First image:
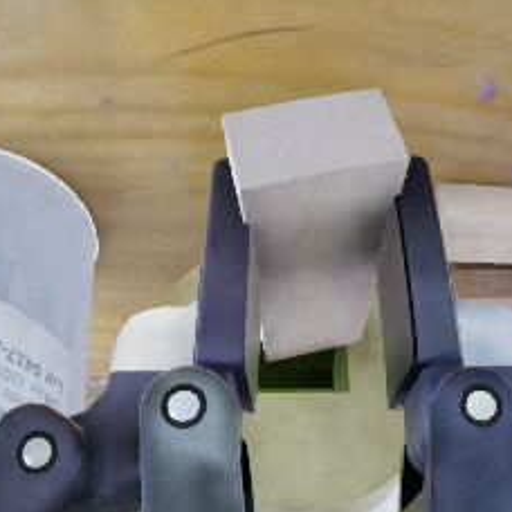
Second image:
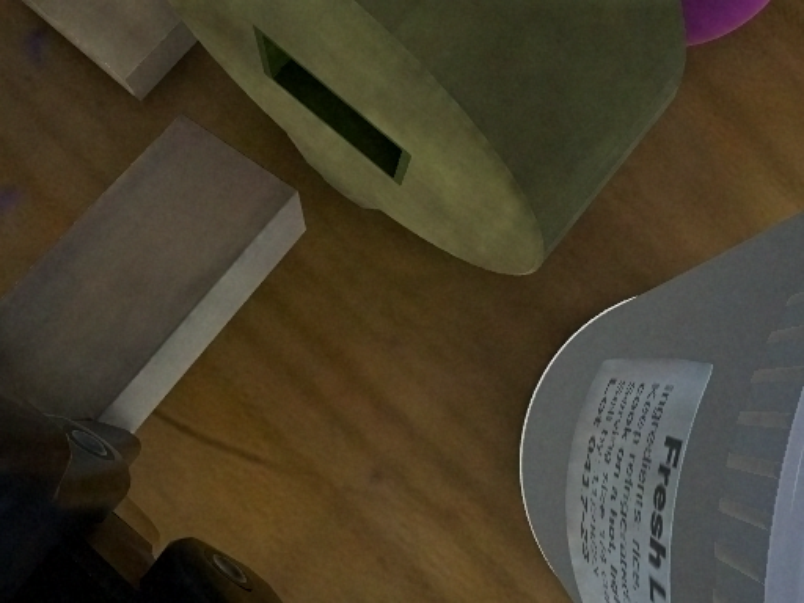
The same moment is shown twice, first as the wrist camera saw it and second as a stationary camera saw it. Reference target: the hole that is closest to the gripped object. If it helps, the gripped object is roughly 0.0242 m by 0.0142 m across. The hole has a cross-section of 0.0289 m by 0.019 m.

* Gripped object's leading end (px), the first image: (307, 326)
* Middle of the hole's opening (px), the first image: (290, 358)
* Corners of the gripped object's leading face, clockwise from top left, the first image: (255, 311), (345, 292), (360, 341), (267, 362)
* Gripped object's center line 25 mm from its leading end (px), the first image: (308, 285)
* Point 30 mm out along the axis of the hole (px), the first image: (291, 298)
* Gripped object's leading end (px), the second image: (246, 172)
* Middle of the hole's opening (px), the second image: (332, 111)
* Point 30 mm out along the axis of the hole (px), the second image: (217, 244)
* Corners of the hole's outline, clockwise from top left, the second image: (261, 34), (402, 150), (393, 178), (271, 77)
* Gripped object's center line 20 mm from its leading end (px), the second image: (166, 261)
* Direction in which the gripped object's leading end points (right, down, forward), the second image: [0.58, -0.76, 0.30]
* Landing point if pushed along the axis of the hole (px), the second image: (313, 95)
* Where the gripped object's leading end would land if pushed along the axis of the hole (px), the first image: (304, 359)
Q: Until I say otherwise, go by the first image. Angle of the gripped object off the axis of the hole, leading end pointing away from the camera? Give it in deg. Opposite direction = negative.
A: 11
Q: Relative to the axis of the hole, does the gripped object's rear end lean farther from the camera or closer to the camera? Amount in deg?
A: 11° closer
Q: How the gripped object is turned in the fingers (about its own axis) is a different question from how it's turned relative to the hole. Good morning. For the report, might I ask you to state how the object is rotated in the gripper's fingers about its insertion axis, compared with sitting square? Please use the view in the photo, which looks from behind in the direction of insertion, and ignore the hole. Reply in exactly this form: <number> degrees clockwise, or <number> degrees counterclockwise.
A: 13 degrees counterclockwise
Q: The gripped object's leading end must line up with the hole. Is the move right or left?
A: Left
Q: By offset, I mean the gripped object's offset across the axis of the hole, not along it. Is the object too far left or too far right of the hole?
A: right
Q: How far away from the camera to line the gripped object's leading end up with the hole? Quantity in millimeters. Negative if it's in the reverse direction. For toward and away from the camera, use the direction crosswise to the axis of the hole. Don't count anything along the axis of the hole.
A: 0.1
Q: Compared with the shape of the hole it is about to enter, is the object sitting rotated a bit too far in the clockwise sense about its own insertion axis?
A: No
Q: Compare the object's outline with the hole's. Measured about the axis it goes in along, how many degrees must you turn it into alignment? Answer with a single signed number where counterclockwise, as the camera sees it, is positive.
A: -12 degrees
